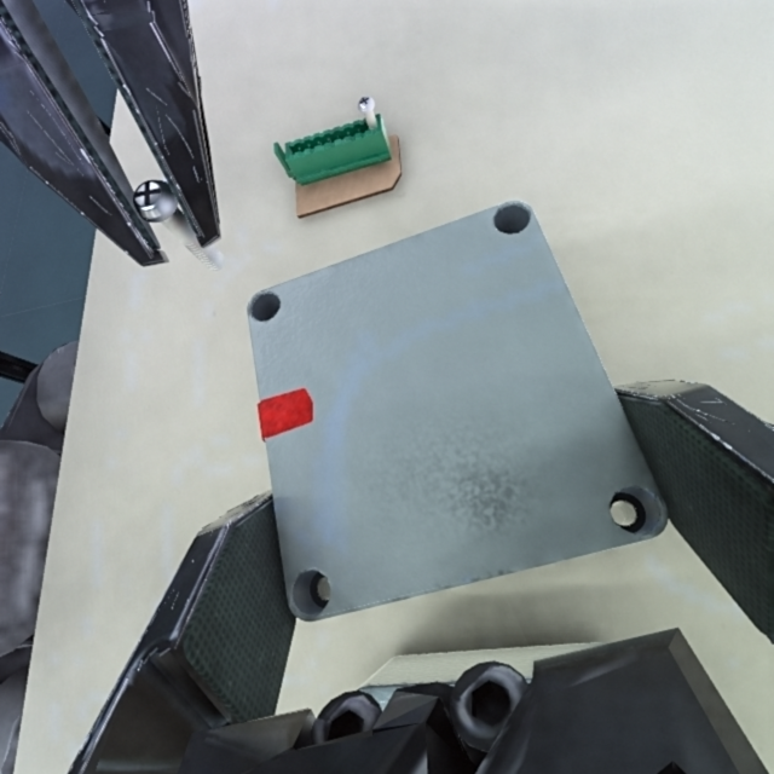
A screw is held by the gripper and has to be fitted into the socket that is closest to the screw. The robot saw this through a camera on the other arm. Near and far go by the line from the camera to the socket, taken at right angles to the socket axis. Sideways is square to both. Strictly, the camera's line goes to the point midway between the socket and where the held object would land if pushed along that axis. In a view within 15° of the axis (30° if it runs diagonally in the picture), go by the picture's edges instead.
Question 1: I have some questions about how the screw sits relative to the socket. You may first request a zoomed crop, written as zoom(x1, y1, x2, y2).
zoom(100, 130, 350, 380)
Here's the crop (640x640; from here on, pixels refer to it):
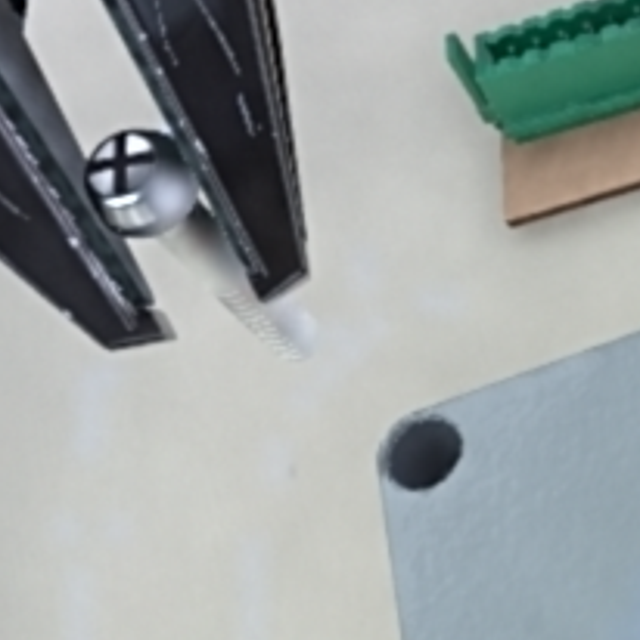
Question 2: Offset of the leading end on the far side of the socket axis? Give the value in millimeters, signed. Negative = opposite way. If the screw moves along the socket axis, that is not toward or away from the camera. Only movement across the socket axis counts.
-1
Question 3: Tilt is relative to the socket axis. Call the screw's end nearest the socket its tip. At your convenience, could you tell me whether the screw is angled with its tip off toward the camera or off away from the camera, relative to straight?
Away
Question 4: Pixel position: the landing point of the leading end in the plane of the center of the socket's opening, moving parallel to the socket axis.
[426, 455]
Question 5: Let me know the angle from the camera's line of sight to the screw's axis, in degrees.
37.6°
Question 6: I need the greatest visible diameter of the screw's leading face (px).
52 px
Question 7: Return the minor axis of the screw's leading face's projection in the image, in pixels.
44 px
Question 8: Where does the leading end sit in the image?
[301, 343]
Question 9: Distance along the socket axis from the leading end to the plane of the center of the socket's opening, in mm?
21 mm
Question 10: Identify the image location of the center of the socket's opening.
[423, 452]
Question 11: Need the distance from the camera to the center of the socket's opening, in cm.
12.2 cm
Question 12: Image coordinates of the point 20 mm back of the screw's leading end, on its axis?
[158, 199]
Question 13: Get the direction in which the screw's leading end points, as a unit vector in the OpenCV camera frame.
[0.12, 0.22, 0.97]
